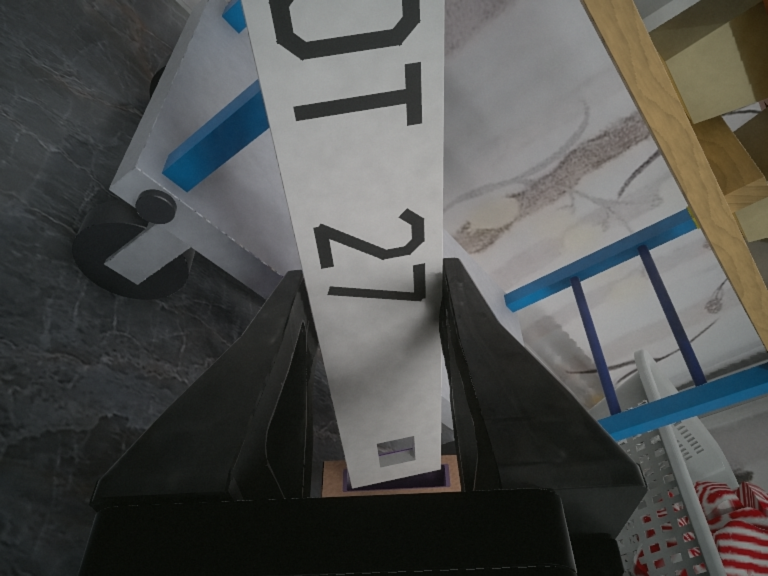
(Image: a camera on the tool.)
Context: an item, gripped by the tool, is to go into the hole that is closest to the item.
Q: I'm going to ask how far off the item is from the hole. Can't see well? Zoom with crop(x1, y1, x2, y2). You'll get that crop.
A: crop(250, 250, 560, 560)
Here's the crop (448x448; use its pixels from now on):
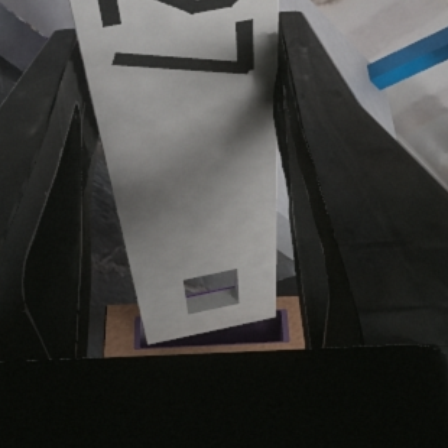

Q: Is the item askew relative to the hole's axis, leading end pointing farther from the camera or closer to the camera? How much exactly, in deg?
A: closer, 1.2°

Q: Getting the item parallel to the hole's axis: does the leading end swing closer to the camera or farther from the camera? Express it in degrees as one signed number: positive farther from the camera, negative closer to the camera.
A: 1.2

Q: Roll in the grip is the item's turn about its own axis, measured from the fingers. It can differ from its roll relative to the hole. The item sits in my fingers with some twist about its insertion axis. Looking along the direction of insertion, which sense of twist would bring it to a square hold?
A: Clockwise

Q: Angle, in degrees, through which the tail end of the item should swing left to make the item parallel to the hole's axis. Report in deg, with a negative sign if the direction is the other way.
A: 0.9

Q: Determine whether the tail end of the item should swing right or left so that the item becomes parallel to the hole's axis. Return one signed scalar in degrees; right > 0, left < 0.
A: -0.9

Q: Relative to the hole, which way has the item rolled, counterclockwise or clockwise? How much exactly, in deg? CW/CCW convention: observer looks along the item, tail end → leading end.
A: counterclockwise, 10.5°

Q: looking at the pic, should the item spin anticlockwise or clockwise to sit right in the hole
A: clockwise
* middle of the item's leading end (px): [210, 322]
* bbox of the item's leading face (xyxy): [144, 300, 276, 345]
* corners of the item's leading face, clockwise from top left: [144, 327], [271, 300], [276, 317], [147, 345]
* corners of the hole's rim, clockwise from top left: [140, 317], [281, 310], [283, 341], [139, 348]
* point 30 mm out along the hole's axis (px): [203, 273]
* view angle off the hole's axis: 25.2°
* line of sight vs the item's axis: 26.8°

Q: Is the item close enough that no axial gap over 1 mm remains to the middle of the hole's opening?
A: no
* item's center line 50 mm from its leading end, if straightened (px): [195, 219]
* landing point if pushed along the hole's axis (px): [211, 329]
